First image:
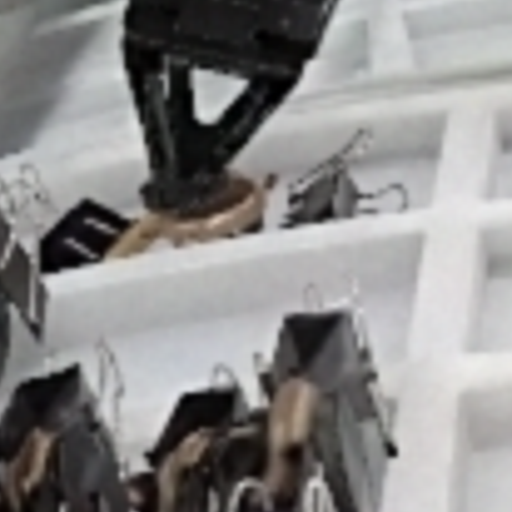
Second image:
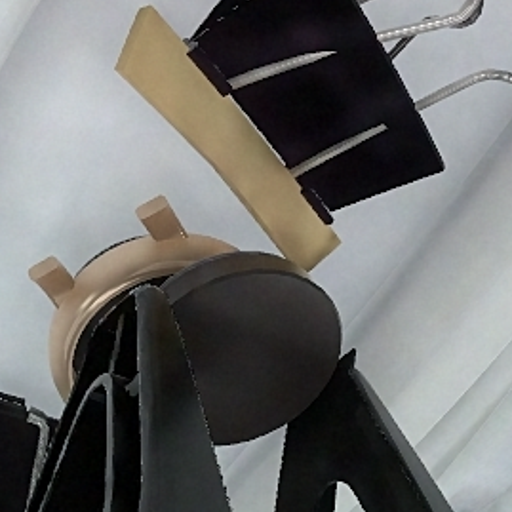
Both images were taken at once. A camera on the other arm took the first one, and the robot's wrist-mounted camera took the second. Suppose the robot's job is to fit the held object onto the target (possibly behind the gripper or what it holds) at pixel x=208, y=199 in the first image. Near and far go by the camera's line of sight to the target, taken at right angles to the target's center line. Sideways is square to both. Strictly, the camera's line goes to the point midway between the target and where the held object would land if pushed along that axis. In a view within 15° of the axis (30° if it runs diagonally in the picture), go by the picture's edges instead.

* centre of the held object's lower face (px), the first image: (188, 193)
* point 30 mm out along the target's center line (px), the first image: (192, 129)
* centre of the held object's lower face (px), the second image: (229, 343)
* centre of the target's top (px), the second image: (175, 364)
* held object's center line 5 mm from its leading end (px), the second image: (239, 361)
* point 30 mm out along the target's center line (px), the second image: (229, 506)
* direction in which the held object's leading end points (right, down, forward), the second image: [-0.35, -0.58, 0.74]
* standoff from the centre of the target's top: 2.0 mm
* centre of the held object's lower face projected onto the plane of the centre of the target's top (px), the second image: (226, 336)
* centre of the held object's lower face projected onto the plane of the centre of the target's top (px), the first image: (189, 198)

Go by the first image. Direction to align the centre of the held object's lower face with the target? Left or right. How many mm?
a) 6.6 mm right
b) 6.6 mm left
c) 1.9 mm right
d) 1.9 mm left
a

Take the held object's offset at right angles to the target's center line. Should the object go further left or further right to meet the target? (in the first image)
right

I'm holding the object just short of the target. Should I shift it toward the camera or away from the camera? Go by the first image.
I should shift it toward the camera.

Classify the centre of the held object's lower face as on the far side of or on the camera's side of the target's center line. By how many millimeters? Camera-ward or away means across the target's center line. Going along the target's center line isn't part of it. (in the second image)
1.0 mm to the camera's side

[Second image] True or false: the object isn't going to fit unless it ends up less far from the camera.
False

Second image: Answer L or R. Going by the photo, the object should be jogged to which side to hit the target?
L

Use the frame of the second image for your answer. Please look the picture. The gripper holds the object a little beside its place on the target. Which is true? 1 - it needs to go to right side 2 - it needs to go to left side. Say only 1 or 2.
2

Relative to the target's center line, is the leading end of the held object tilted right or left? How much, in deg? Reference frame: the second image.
0 degrees
